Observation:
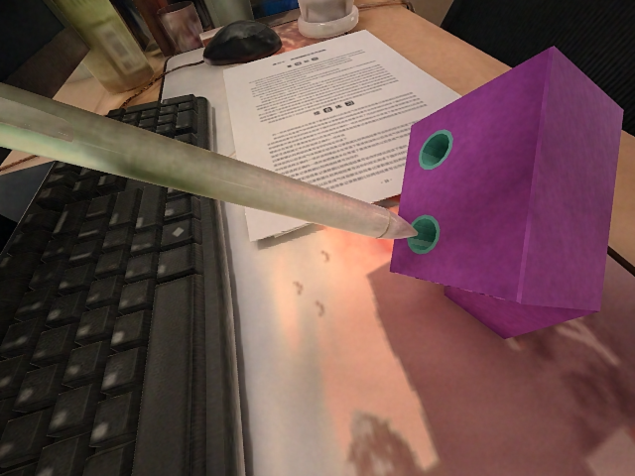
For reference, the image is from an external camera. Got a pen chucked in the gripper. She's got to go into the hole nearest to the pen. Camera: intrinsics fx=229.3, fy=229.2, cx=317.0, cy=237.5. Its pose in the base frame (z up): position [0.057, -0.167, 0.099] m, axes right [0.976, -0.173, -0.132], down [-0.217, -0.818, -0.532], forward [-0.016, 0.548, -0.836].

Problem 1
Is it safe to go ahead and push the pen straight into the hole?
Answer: Not yet. Tilt the pen's back end 2 degrees toward the bottom of the picture and 4 degrees further from the camera, pivoting on its leading end. Then guide it straight in.

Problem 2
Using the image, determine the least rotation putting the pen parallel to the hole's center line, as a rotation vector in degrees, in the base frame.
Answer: [-1, -4, -1]

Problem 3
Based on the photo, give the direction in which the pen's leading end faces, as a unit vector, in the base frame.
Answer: [0.81, -0.06, -0.59]
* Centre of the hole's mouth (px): (422, 234)
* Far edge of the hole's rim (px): (410, 231)
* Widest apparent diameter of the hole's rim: 32 px
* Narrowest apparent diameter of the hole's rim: 25 px
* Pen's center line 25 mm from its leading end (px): (360, 217)
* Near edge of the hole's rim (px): (435, 237)
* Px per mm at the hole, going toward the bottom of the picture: 2.8
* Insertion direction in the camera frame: [0.91, 0.16, 0.38]
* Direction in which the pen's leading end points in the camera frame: [0.88, 0.19, 0.44]
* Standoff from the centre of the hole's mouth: 2.6 mm
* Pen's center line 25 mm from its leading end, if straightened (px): (357, 220)
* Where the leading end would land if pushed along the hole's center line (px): (421, 234)
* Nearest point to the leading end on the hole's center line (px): (416, 233)
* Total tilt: 4 degrees
